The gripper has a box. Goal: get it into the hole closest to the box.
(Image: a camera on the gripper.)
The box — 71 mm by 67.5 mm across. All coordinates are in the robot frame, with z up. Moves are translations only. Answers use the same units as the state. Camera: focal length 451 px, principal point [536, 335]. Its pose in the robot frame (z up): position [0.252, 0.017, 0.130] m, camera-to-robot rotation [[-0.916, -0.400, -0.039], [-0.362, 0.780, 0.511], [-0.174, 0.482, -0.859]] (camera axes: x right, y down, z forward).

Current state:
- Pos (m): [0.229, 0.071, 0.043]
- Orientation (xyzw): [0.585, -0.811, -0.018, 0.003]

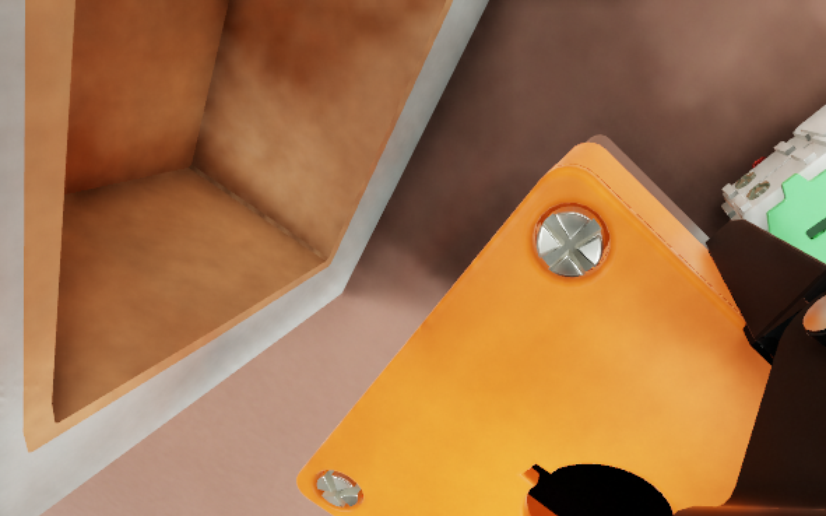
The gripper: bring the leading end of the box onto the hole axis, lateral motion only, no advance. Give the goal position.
[0.229, 0.070, 0.052]
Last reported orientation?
[0.585, -0.811, -0.018, 0.003]
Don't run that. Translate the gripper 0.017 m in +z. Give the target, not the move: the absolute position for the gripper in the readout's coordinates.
[0.229, 0.071, 0.060]
